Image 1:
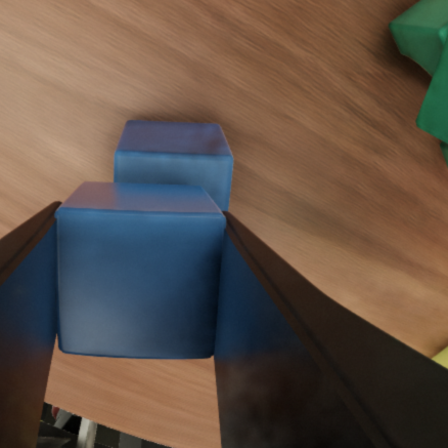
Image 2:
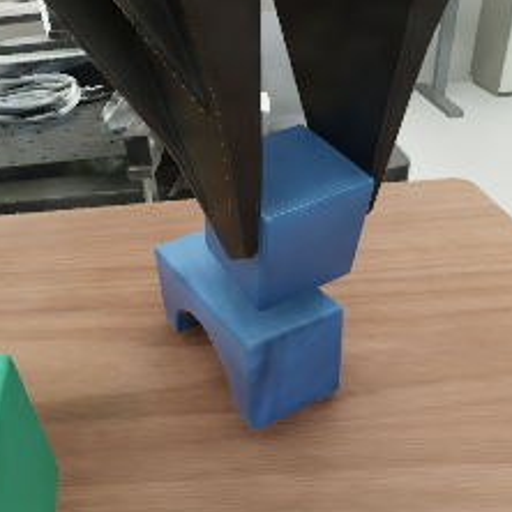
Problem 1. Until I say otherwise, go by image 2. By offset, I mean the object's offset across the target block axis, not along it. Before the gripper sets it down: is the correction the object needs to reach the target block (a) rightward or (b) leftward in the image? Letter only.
b
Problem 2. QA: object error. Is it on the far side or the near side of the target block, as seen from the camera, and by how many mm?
Near side, 5 mm
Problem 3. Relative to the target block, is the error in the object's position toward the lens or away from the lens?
Toward the lens
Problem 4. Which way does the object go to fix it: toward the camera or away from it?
Away from the camera, 5 mm.
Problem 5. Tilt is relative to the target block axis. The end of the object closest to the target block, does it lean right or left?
It leans left.
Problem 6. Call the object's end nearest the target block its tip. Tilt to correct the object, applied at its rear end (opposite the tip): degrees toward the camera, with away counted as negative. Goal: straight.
-14°
